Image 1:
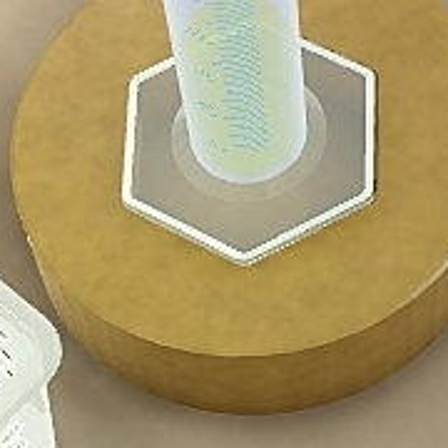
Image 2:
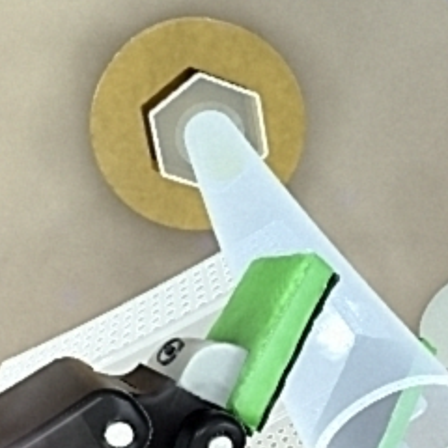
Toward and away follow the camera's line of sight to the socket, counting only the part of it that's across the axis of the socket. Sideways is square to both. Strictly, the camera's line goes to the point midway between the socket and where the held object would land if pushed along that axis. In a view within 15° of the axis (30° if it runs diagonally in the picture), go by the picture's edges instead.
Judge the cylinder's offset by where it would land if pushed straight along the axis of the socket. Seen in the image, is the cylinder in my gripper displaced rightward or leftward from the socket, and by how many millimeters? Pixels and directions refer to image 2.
Rightward, 4 mm

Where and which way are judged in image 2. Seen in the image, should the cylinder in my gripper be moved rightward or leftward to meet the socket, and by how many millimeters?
Leftward, 4 mm

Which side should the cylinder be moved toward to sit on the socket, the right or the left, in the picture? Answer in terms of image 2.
left

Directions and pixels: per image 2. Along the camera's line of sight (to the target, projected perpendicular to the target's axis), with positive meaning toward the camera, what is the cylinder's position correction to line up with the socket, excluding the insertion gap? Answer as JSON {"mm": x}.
{"mm": 4}
